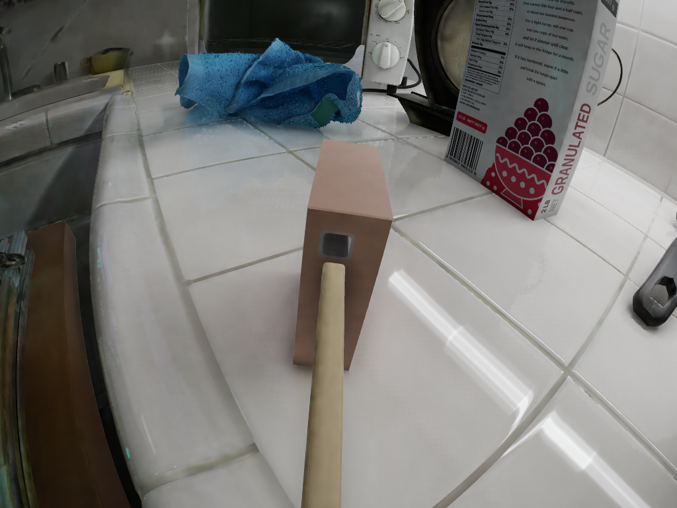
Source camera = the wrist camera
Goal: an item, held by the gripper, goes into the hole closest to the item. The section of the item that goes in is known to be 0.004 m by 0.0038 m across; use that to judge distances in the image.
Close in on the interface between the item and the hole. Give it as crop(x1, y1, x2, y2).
crop(190, 180, 450, 440)
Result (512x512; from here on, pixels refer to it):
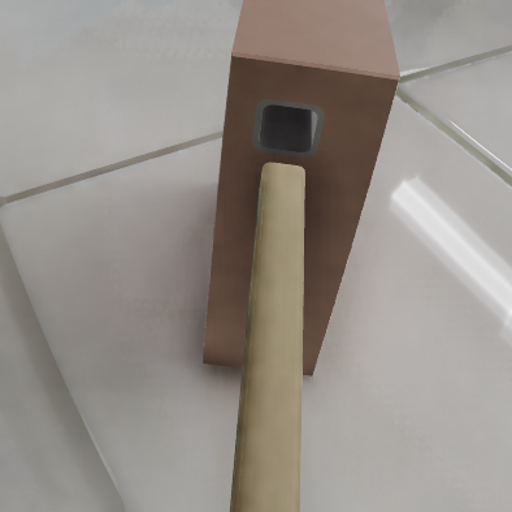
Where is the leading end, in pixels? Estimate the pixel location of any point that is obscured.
(281, 179)
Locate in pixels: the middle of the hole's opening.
(287, 129)
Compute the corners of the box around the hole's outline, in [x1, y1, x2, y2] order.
[257, 103, 319, 153]
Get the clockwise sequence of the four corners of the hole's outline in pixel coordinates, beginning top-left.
(263, 103), (319, 111), (310, 153), (257, 146)
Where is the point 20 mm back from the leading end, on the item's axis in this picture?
(271, 366)
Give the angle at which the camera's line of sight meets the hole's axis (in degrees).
36
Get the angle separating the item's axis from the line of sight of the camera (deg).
41
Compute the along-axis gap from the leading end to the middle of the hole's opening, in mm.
11.9
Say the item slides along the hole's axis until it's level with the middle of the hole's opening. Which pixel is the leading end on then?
(286, 106)
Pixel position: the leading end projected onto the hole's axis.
(283, 203)
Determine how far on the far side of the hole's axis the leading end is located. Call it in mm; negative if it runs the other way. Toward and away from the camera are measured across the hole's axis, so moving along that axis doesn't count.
-2.9
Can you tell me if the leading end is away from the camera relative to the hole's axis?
No
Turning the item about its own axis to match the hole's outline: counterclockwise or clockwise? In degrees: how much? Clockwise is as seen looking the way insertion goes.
0°
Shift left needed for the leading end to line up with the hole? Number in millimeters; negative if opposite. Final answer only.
-0.3
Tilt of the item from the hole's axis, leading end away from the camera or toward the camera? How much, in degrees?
1° toward
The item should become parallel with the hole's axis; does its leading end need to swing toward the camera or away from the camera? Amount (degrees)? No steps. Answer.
1° away
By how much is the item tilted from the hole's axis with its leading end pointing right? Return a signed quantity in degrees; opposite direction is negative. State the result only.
0
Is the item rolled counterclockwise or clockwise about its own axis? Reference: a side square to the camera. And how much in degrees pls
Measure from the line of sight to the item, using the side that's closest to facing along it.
6° clockwise
